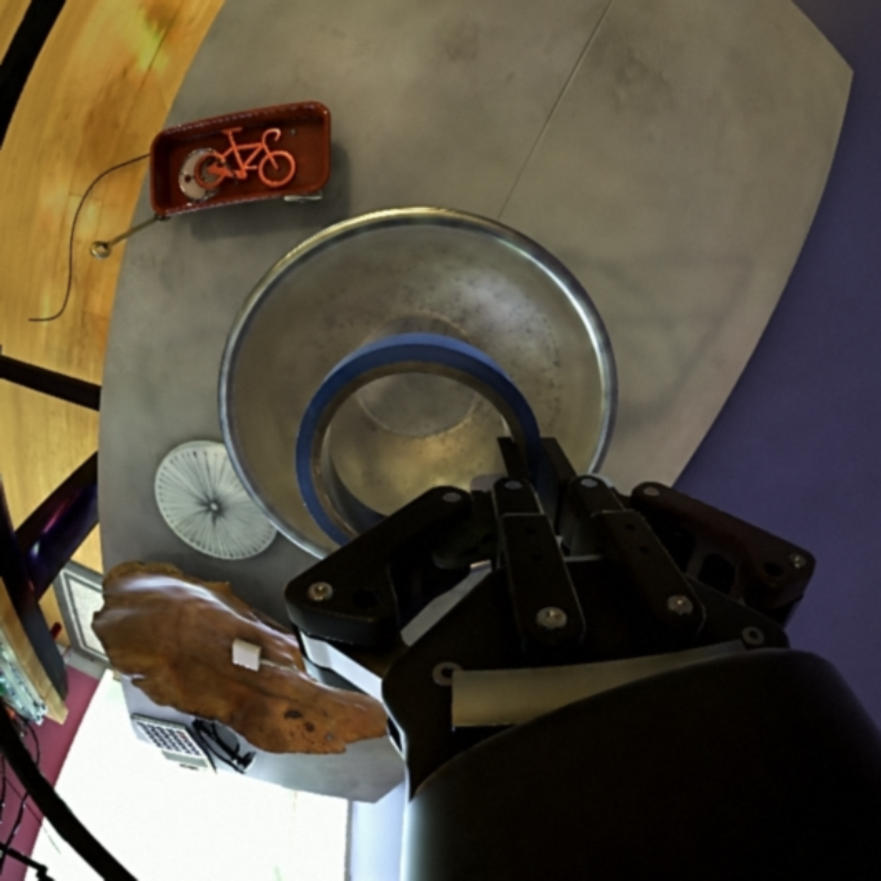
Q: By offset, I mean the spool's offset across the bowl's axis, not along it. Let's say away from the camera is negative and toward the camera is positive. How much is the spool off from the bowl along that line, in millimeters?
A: +2 mm
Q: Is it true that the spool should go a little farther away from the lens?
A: Yes
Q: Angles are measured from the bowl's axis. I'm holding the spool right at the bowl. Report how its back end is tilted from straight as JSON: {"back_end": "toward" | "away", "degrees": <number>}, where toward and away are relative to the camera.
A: {"back_end": "toward", "degrees": 3}
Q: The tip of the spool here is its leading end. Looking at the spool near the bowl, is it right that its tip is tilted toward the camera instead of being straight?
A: No
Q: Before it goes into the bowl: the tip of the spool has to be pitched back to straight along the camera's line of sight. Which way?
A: Toward the lens
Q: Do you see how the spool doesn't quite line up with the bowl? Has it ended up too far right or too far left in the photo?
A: It's ended up too far left.
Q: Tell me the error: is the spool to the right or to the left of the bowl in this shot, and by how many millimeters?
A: To the left, 2 millimeters
